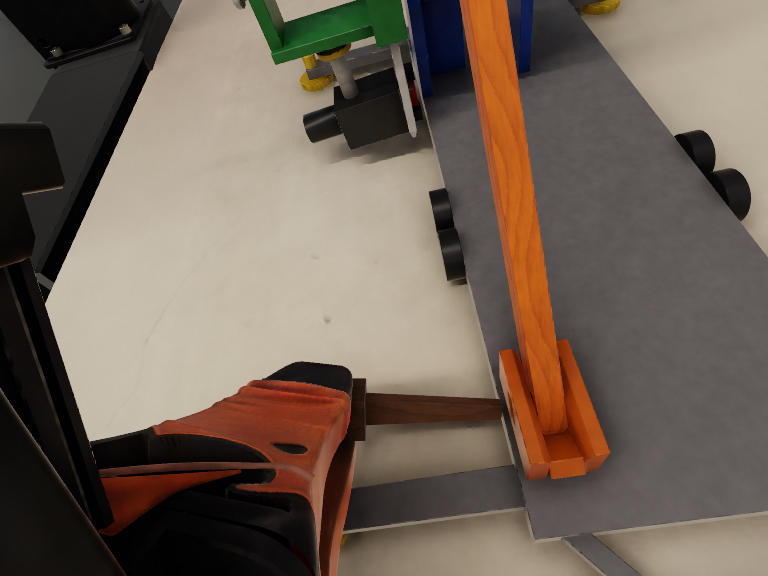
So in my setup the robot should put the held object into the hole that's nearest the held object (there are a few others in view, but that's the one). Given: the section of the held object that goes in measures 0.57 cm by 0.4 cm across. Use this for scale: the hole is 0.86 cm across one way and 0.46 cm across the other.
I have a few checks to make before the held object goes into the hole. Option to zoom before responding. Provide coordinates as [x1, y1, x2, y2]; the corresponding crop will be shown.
[380, 300, 540, 460]
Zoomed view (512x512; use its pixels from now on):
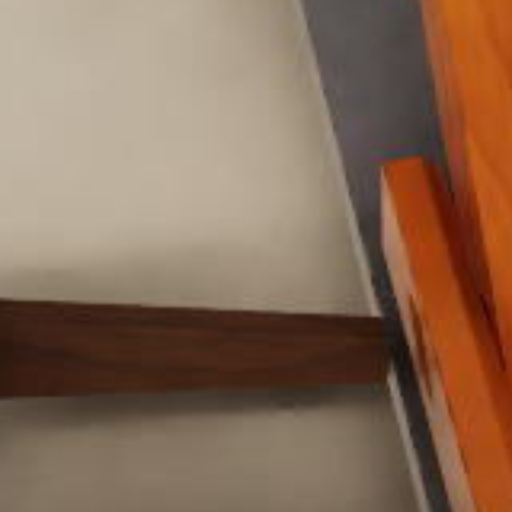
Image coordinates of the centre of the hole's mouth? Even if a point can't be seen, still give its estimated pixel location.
(421, 346)
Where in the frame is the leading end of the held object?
(385, 349)
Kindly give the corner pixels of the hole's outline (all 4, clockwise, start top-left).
(408, 291), (419, 319), (435, 402), (424, 372)
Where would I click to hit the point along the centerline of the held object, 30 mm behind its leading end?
(62, 348)
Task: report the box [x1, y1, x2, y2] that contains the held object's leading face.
[378, 314, 393, 385]
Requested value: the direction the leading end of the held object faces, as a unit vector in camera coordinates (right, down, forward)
[1.00, 0.00, -0.02]
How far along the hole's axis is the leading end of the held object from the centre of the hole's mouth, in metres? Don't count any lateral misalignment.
0.0033 m
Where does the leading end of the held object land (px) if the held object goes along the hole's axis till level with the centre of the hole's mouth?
(421, 343)
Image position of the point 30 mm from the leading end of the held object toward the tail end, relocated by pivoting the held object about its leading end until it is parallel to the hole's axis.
(71, 406)
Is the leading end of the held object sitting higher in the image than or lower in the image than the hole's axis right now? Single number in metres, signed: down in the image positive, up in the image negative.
-0.0003
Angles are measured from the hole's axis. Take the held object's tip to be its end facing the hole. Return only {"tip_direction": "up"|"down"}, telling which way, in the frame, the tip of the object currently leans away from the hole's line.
{"tip_direction": "down"}
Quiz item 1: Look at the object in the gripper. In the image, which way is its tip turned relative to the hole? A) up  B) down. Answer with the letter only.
B
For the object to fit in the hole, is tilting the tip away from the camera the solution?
No
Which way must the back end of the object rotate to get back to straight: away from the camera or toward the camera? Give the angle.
Away from the camera, 10°
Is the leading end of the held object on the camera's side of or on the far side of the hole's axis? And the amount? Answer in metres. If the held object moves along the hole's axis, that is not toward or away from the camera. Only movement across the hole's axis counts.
Hard to tell from this view: somewhere between 0.0080 m to the camera's side and 0.0070 m to the far side. I'd look again from closer, or from another side.
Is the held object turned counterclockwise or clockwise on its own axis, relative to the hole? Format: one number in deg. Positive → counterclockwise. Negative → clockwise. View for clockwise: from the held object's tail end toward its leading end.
-5
